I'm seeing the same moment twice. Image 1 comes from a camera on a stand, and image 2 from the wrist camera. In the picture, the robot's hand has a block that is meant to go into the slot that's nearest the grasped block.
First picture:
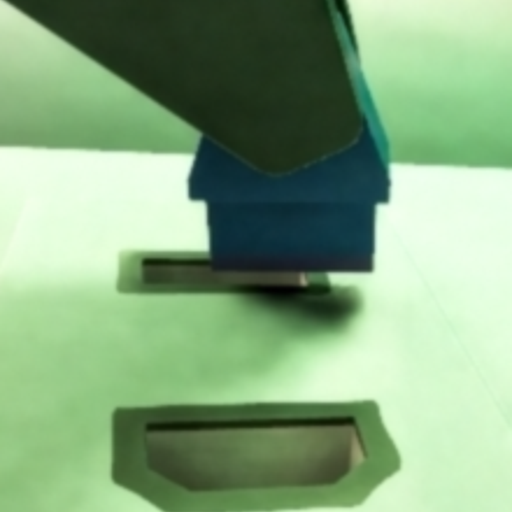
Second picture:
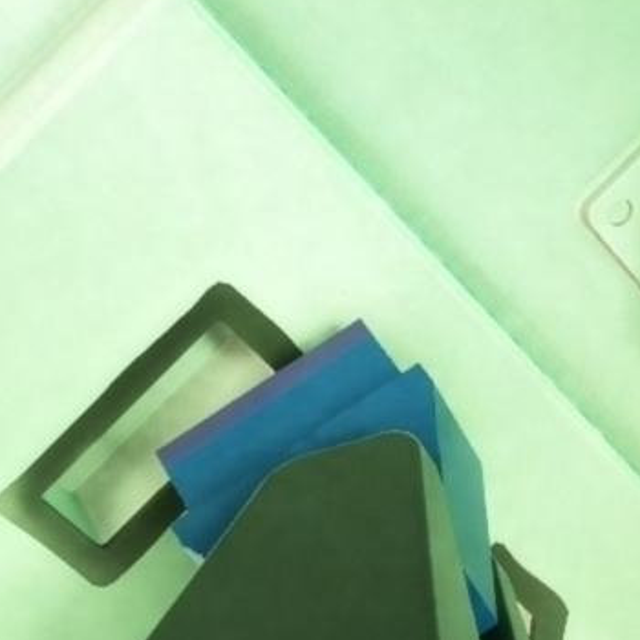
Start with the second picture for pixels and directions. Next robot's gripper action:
Tilt the block's back end 10.7° up in the image, pivoting on its leading end. Twist it 10.2° counterclockwise, as seen from its back end. Move the block 0.008 m left and 0.002 m down in the image. Then guide it straight in.
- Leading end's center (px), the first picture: (294, 256)
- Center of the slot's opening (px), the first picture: (225, 271)
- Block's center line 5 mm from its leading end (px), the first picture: (293, 218)
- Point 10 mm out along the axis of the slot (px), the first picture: (226, 190)
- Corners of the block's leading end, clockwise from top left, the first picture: (218, 240), (373, 243), (373, 274), (211, 271)
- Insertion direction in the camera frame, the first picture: [-0.11, 0.85, 0.52]
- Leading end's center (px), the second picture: (276, 411)
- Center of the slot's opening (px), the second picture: (161, 437)
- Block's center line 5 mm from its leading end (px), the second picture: (299, 449)
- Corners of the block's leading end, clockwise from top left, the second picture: (154, 451), (359, 316), (395, 373), (195, 504)
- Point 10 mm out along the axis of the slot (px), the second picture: (198, 492)
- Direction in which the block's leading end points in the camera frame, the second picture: [-0.36, -0.56, 0.74]
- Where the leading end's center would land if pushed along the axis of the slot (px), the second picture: (261, 393)
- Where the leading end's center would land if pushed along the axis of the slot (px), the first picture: (293, 284)
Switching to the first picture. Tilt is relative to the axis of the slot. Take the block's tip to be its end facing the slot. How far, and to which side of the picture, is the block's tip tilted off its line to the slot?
5.0° to the right
